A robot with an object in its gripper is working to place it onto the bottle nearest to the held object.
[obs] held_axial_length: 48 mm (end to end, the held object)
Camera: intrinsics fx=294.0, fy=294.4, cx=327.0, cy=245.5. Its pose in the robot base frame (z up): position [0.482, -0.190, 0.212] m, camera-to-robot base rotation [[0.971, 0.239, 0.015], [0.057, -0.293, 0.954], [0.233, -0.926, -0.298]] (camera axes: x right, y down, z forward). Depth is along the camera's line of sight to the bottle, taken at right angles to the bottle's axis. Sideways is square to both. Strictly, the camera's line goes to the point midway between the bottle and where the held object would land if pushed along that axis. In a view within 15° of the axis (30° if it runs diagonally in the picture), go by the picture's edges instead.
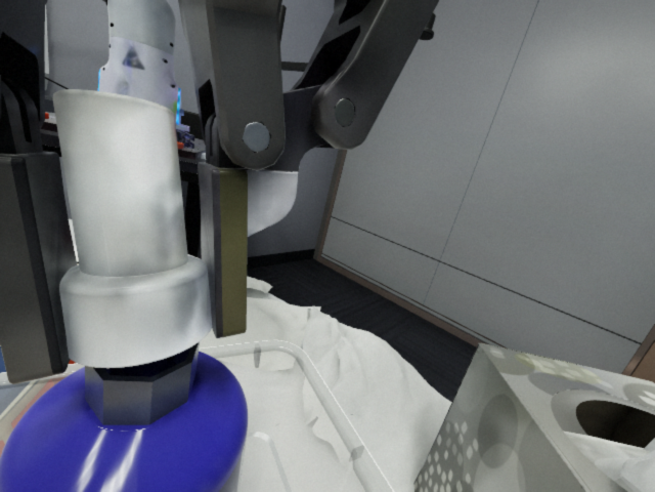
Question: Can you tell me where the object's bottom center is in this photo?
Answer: (147, 331)
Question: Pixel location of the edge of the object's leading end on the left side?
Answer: (67, 345)
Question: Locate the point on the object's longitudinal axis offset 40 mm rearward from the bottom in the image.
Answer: (132, 147)
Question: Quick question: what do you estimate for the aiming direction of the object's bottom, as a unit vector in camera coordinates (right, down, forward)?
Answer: [-0.05, 0.98, 0.21]
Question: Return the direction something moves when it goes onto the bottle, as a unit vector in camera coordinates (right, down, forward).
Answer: [-0.23, 0.93, 0.30]
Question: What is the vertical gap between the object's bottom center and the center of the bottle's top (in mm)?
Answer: 4.5 mm
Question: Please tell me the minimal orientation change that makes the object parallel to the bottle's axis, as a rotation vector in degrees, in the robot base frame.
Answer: [5, 11, 0]
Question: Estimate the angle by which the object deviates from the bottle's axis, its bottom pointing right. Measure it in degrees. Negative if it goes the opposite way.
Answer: 6
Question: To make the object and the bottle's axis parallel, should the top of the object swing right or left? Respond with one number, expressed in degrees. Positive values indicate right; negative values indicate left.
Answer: 6
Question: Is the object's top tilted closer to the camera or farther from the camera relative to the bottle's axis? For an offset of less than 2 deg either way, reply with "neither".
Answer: farther
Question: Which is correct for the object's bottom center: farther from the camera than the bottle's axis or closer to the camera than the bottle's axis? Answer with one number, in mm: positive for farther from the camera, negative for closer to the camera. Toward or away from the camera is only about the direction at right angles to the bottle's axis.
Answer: -0.4
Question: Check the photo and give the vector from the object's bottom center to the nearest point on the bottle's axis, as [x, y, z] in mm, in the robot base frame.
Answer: [0.0, 0.5, 0.0]
